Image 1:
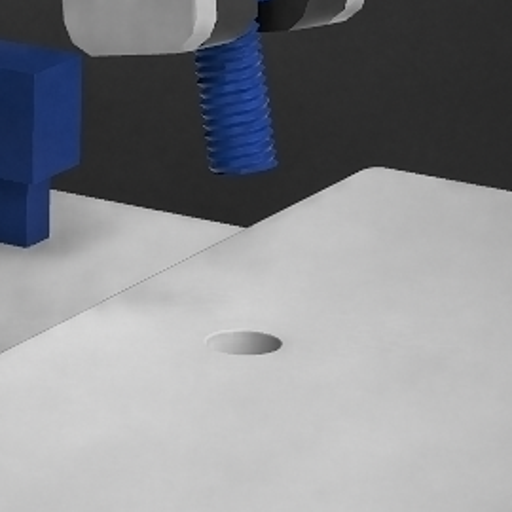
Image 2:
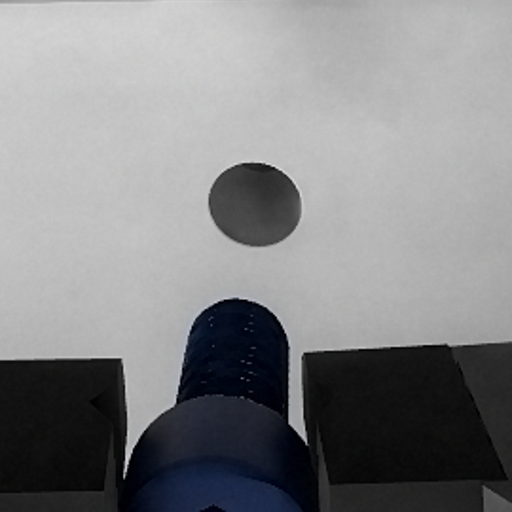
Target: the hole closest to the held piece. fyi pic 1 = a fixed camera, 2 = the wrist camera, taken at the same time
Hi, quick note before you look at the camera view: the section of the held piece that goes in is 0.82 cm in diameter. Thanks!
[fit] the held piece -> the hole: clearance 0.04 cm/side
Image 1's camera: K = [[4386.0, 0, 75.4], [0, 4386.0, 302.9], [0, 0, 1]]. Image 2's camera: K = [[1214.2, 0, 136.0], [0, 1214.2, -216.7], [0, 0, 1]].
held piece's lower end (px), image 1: [243, 168]
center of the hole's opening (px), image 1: [243, 341]
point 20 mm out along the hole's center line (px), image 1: [248, 182]
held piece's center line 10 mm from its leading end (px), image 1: [232, 85]
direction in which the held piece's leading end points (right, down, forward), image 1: [0.14, 0.97, 0.18]
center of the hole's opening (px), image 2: [255, 205]
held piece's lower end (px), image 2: [238, 345]
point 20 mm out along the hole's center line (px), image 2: [242, 338]
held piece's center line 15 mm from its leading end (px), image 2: [228, 447]
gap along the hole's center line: 21.7 mm
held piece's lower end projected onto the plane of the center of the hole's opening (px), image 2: [252, 199]
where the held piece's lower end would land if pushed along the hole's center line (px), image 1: [238, 341]

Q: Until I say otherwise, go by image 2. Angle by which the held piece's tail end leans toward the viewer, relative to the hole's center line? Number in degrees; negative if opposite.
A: 12

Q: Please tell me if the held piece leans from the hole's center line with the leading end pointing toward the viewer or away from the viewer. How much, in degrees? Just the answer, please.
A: 12 degrees away

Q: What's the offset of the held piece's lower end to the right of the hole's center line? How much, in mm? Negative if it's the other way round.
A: -0.3

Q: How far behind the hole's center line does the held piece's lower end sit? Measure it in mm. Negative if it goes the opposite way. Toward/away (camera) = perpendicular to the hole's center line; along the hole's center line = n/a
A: -0.6
